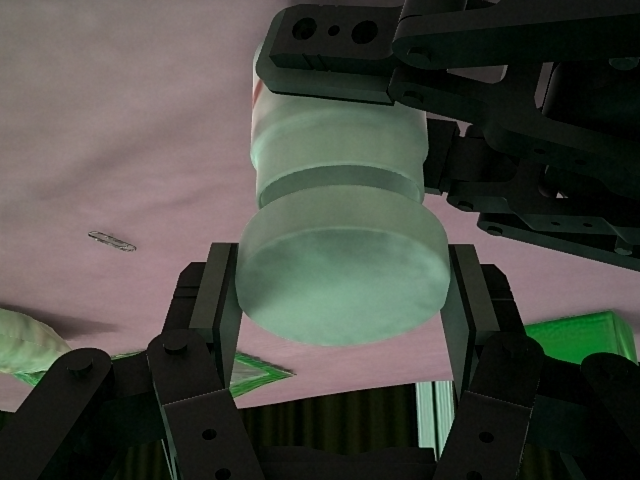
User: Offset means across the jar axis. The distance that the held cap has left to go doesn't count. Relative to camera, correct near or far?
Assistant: Far
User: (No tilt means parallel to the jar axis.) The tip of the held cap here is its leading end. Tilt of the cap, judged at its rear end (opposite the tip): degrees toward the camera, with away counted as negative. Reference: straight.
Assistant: 15°
